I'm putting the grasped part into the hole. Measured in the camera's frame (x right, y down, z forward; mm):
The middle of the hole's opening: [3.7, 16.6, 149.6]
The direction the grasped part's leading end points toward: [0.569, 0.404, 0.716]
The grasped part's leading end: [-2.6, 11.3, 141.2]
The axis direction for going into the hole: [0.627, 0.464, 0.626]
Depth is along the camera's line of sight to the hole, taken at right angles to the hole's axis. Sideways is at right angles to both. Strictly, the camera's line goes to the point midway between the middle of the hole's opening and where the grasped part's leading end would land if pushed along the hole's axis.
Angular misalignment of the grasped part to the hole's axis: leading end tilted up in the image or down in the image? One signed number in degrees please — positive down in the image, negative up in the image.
-1
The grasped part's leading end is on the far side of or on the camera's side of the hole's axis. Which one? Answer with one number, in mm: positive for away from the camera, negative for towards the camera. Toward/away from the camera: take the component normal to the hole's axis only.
-1.5
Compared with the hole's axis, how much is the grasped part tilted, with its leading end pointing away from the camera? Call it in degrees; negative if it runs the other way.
7
